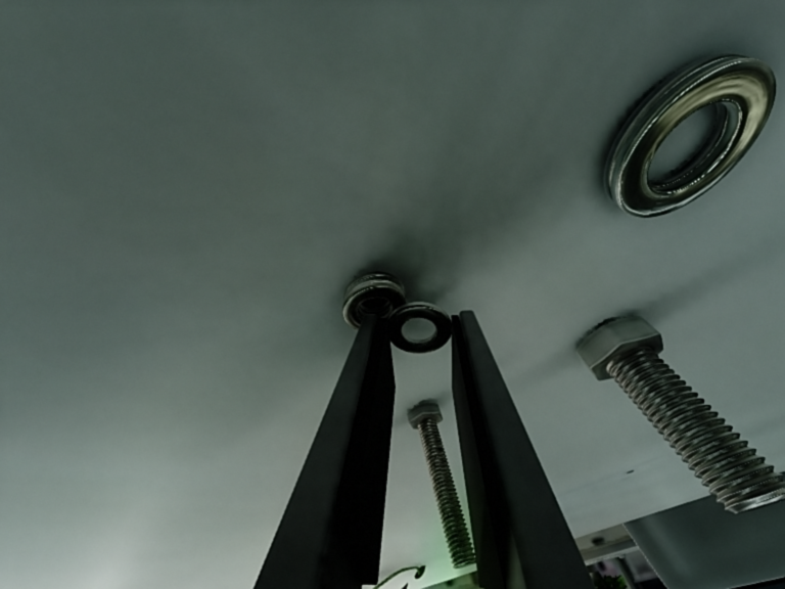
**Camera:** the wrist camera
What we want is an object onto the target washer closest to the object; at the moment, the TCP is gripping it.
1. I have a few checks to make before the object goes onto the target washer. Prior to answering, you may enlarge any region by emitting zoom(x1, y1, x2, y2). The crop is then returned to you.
zoom(300, 160, 550, 410)
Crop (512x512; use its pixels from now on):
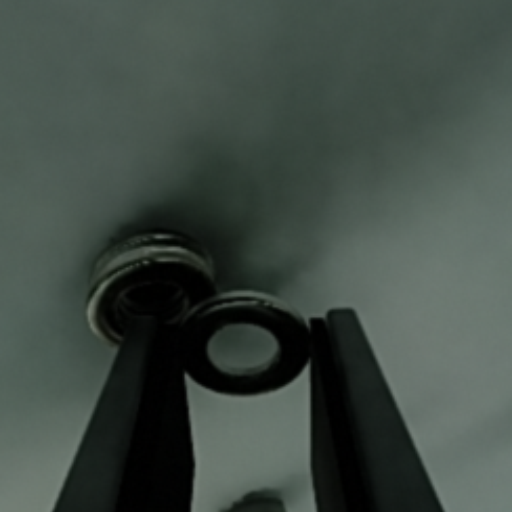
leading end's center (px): [242, 342]
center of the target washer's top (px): [153, 310]
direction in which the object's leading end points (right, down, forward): [0.06, -0.59, 0.81]
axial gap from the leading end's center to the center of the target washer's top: 5 mm
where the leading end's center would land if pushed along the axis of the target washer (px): [234, 317]
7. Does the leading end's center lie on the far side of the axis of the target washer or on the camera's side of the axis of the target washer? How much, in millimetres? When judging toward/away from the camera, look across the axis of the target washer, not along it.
6 mm to the far side
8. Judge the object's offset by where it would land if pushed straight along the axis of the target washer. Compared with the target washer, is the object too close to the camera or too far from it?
Too far
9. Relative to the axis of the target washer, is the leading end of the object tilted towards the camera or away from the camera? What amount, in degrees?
7.9° away
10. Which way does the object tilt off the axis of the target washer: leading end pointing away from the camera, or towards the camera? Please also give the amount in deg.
7.9° away
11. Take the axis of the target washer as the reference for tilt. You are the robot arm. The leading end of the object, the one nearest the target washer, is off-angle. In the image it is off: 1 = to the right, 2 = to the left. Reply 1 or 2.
1
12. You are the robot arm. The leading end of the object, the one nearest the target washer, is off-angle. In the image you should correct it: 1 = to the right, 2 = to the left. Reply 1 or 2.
2
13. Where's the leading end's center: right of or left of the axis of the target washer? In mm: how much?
12 mm right
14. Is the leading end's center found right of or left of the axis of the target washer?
right
